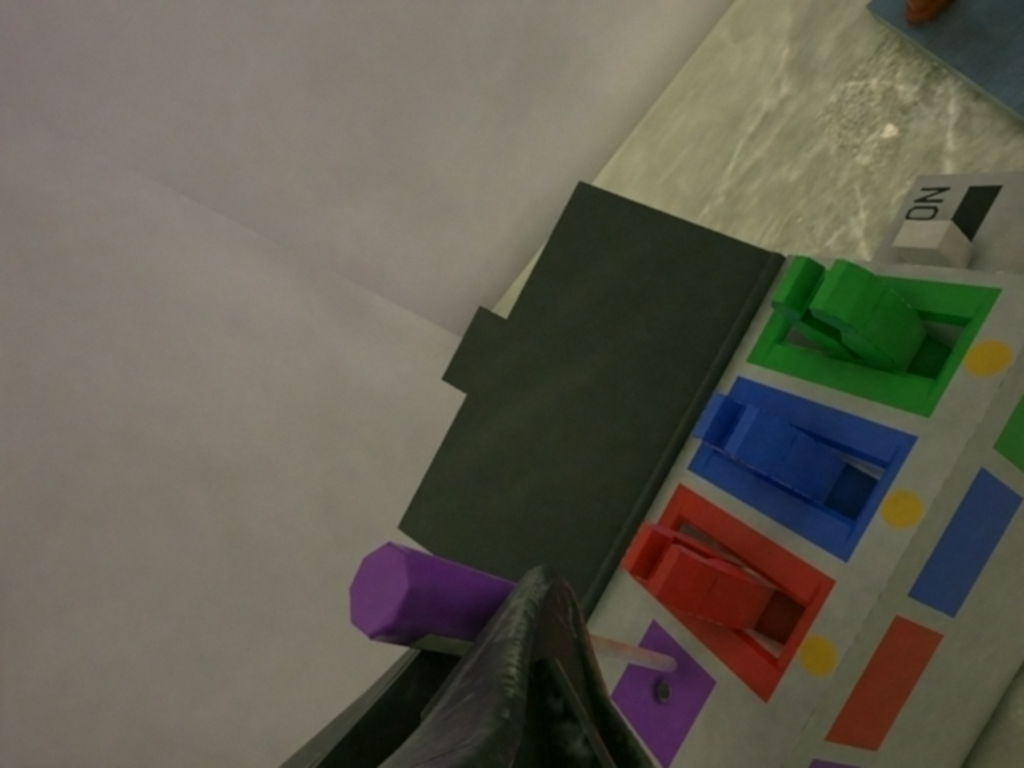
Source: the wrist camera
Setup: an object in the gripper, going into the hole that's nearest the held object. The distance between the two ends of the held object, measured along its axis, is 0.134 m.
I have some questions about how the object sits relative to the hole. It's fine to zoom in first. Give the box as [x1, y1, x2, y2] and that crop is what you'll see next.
[590, 590, 730, 730]
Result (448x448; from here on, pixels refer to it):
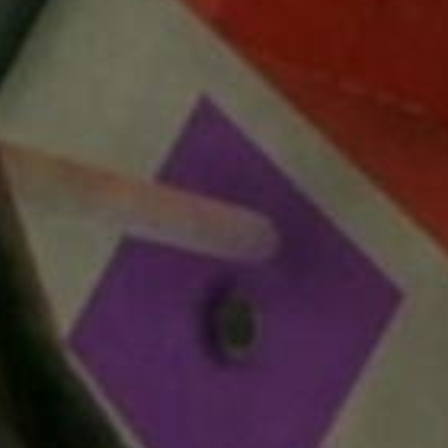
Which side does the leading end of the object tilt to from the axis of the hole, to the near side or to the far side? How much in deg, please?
Far side, 16 degrees
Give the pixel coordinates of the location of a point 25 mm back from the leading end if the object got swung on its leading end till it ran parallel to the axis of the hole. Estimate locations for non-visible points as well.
(102, 198)
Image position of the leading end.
(268, 242)
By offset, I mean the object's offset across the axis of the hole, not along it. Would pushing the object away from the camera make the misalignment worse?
No
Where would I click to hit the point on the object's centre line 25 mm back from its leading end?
(160, 213)
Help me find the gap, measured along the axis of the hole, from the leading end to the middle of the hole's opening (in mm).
3.2 mm
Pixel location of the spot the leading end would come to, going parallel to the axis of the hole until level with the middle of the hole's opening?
(288, 247)
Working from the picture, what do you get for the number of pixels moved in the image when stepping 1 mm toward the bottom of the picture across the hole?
10.1
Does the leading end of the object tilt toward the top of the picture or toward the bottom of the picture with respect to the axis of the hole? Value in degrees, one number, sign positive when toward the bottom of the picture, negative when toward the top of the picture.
0
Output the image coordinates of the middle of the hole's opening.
(221, 320)
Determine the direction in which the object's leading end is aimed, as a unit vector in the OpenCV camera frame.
[0.60, 0.43, 0.68]
